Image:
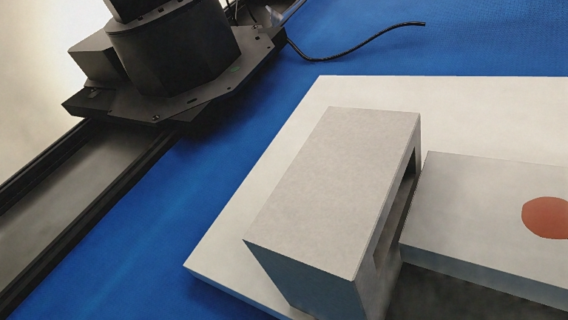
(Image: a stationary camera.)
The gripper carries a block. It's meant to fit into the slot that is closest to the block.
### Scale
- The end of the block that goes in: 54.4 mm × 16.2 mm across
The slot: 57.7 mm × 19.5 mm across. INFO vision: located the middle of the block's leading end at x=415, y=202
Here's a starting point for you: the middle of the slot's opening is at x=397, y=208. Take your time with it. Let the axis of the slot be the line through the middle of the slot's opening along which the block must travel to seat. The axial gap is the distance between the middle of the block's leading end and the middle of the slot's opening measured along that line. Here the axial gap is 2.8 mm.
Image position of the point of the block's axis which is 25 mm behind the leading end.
x=475, y=214
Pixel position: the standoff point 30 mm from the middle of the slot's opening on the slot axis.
x=479, y=227
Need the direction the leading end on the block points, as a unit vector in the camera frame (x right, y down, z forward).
[-0.83, -0.14, 0.54]
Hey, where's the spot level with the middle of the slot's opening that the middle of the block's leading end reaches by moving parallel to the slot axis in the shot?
x=408, y=200
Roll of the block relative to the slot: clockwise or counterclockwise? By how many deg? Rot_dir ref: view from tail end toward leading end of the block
1 deg counterclockwise
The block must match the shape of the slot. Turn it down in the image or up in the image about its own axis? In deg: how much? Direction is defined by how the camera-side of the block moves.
1 deg up
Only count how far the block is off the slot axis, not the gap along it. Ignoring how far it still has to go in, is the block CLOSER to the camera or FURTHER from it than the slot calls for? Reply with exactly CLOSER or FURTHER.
FURTHER
